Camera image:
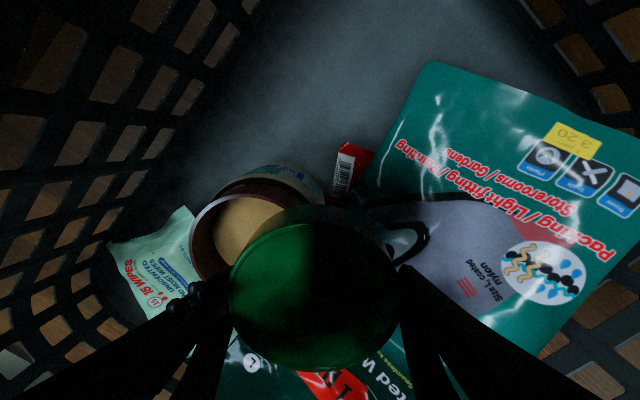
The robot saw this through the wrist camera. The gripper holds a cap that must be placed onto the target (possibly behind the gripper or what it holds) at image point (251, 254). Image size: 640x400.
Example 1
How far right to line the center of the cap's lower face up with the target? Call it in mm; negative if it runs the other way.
-31
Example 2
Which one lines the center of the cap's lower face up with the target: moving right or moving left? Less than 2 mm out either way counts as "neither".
Left
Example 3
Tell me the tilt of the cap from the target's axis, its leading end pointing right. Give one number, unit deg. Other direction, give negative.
0
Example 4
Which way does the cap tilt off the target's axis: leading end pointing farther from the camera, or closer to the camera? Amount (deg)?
2 degrees farther
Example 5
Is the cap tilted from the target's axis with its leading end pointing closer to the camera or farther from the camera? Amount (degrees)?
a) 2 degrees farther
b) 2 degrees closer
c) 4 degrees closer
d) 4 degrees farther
a
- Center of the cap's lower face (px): (315, 274)
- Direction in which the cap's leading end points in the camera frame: [0.02, -0.27, 0.96]
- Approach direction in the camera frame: [0.03, -0.29, 0.95]
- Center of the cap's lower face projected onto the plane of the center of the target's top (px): (316, 270)
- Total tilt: 2 degrees
